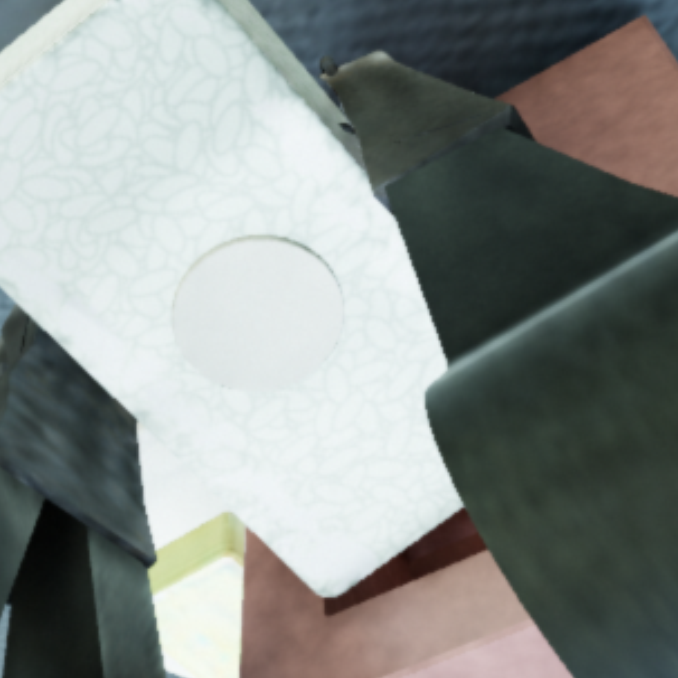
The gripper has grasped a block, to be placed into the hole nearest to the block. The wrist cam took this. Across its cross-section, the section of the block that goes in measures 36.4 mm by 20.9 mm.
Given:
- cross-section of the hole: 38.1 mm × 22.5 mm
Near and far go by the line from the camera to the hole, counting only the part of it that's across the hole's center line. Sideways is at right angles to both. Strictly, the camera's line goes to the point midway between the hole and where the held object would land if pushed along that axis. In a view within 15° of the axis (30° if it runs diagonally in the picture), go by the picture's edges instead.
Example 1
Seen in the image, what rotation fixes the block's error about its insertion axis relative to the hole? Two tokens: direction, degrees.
clockwise 11
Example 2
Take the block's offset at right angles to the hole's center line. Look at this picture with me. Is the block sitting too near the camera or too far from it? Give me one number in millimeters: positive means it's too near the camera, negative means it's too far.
-2.1 mm
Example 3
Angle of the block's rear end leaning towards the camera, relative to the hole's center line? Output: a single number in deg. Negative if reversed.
-6
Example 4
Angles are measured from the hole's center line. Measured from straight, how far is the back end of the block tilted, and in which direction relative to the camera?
6°, away from the camera
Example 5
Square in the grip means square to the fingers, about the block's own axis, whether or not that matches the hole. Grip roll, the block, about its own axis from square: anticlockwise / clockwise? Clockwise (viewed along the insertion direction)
anticlockwise
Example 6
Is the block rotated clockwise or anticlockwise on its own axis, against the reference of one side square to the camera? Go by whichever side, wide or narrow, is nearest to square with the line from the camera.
clockwise
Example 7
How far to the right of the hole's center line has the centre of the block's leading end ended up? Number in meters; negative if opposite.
-0.0004
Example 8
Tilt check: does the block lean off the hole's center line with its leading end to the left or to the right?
right
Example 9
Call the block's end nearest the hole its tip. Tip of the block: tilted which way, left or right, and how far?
2° to the right
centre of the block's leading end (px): (430, 459)
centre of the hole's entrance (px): (452, 478)
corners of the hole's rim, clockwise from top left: (319, 467), (571, 348), (619, 493), (324, 618)
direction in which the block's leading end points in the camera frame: [0.63, 0.72, 0.29]
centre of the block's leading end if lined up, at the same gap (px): (441, 467)
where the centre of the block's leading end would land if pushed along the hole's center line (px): (441, 471)
